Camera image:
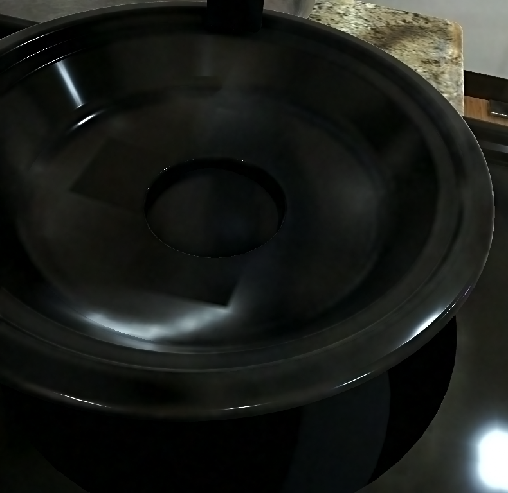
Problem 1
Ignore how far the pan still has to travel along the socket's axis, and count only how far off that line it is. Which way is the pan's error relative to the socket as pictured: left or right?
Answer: Left

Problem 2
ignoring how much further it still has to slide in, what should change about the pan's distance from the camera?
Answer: make it closer

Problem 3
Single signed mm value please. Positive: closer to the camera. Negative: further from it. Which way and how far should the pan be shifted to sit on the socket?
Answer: 15.8
